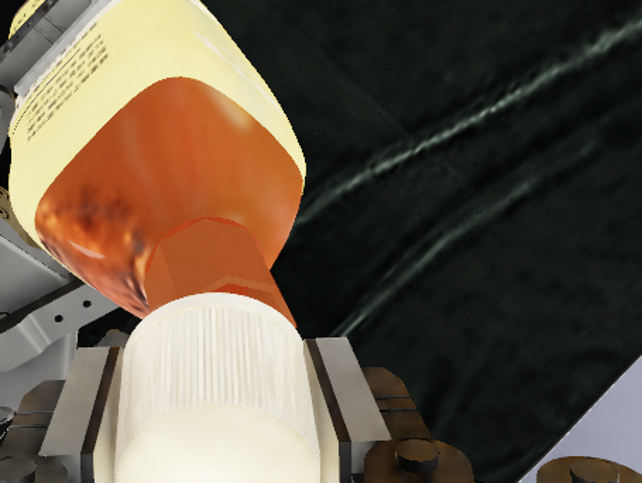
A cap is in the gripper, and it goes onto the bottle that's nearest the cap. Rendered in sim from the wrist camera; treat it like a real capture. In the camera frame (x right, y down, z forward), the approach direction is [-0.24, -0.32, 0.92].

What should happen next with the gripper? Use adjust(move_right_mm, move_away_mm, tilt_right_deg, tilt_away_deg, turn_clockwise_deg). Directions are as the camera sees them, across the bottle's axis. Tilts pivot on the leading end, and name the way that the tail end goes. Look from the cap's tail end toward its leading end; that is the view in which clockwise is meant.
adjust(3.9, 2.1, 12, 0, 0)
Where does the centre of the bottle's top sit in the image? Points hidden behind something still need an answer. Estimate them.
[229, 337]
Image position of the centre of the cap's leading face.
[216, 365]
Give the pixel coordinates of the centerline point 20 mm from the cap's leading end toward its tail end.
[218, 458]
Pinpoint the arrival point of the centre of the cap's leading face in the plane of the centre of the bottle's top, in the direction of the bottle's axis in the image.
[205, 336]
